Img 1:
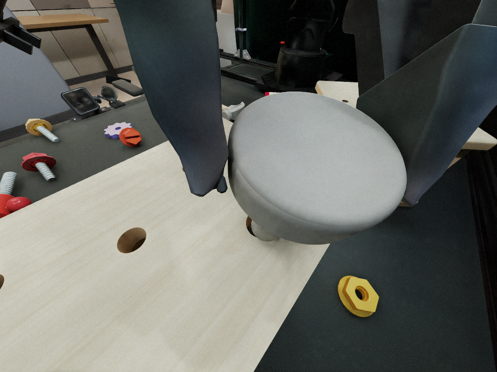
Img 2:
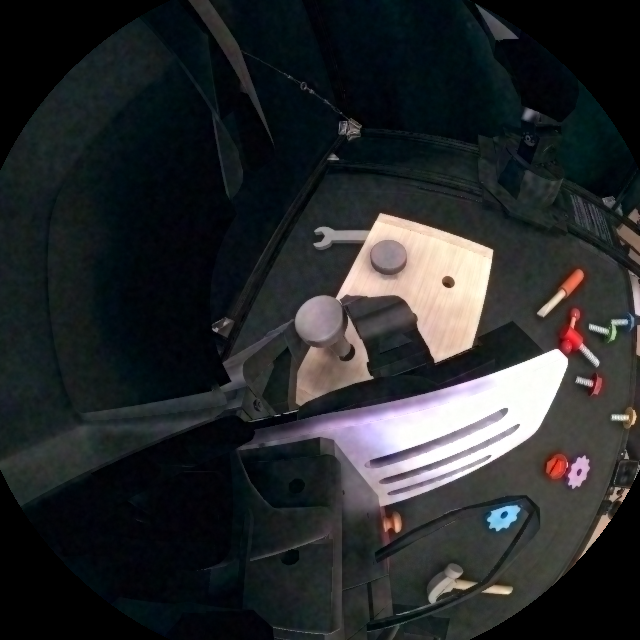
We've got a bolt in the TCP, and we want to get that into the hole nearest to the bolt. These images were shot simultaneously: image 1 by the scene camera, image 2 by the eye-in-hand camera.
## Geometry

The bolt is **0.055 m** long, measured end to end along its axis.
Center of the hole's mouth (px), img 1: [262, 223]
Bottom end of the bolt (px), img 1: [266, 226]
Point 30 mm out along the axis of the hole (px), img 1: [268, 184]
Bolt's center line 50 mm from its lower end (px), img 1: [307, 157]
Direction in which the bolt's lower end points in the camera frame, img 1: [-0.08, 0.50, 0.86]
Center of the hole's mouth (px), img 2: [345, 351]
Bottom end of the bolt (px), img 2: [342, 348]
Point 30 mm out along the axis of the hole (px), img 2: [338, 342]
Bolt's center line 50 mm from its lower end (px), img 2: [320, 320]
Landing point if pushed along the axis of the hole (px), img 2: [342, 349]
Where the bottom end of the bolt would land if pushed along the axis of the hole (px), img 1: [265, 228]
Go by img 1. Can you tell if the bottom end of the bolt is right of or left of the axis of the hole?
Right
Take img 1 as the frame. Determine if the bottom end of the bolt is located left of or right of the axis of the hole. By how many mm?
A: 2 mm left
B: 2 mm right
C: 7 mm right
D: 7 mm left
B
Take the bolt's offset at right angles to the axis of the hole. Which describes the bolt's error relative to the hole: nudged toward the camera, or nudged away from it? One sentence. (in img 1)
It's nudged toward the camera.
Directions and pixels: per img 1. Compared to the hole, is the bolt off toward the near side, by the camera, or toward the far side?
Toward the near side, 3 mm.
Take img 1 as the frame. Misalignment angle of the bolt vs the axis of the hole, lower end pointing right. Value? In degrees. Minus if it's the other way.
-6
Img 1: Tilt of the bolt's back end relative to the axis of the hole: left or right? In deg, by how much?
Right, 6°
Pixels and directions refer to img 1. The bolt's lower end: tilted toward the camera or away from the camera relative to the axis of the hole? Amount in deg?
Away, 8°
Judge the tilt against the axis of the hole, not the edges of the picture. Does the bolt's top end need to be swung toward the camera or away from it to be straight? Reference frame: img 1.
The top end needs to be swung away from the camera.
